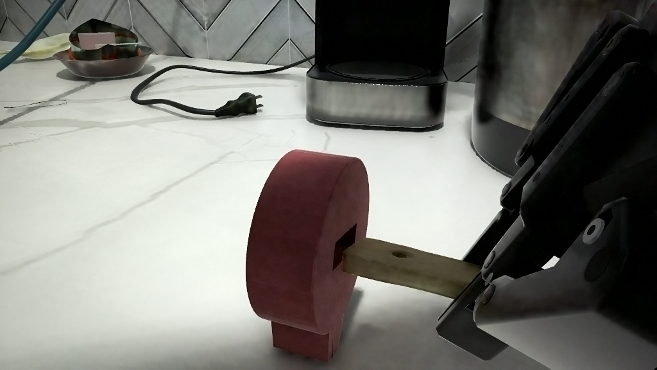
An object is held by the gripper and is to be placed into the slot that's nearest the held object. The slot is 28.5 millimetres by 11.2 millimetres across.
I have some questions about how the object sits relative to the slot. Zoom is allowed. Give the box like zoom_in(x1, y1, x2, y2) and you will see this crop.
zoom_in(300, 180, 490, 370)
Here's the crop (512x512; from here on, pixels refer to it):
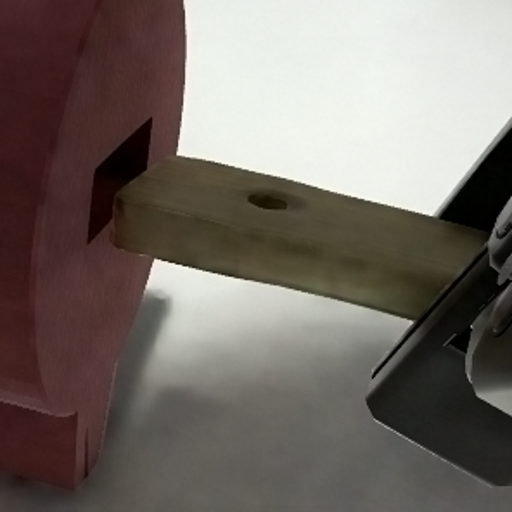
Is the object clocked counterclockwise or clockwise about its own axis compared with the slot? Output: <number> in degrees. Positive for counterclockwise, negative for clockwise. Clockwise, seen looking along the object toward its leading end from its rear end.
-1
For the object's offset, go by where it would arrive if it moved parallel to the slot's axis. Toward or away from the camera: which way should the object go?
Toward the camera
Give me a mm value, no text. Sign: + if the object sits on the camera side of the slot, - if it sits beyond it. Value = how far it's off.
-2
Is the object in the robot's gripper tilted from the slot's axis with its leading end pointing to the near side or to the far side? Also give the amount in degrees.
5° to the far side
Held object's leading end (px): (137, 196)
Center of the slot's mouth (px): (121, 176)
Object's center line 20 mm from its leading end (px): (269, 226)
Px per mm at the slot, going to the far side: 1.7
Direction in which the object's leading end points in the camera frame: [-0.91, -0.16, 0.39]
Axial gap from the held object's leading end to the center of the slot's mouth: 2 mm
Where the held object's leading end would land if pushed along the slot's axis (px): (122, 192)
